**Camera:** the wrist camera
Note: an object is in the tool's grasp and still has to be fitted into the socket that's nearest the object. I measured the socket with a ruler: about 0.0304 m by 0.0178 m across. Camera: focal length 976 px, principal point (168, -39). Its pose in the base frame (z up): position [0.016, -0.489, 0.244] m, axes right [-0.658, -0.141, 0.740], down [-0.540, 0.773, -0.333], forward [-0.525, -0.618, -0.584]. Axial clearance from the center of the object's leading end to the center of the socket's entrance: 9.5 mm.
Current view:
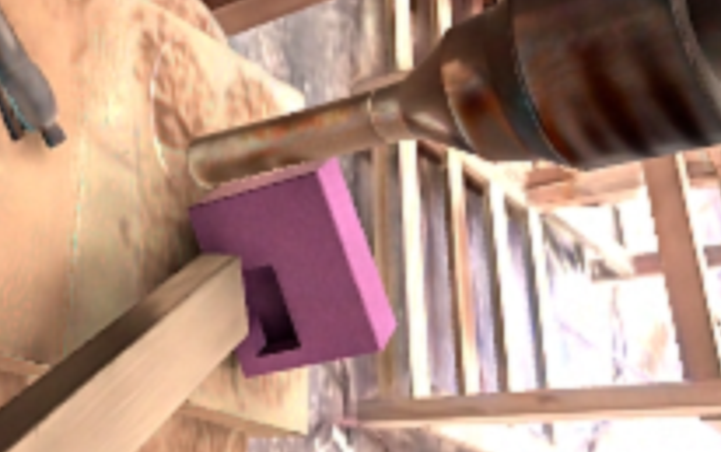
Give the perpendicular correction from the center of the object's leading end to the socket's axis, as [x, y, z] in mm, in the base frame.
[-8.8, 7.5, 7.7]

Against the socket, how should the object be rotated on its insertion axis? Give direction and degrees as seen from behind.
Anticlockwise 13.2°

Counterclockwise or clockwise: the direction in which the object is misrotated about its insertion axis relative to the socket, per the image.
clockwise

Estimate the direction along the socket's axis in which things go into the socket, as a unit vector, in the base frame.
[-0.73, -0.65, -0.21]

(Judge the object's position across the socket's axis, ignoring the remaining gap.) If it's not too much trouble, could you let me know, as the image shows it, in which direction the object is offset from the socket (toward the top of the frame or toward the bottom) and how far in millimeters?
Toward the top of the frame, 7.8 mm

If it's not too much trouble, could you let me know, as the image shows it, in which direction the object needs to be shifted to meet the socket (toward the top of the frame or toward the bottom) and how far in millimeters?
Toward the bottom of the frame, 7.8 mm

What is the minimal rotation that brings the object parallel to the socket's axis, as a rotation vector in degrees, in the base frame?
[1, -1, 0]
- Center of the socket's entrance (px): (264, 310)
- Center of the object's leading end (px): (224, 293)
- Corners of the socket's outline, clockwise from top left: (228, 274), (272, 263), (301, 348), (256, 357)
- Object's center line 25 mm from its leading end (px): (196, 319)
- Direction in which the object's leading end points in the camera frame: [0.43, -0.04, 0.90]
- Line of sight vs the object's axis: 30.3 deg
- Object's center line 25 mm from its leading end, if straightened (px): (197, 319)
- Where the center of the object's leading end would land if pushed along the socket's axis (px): (234, 284)
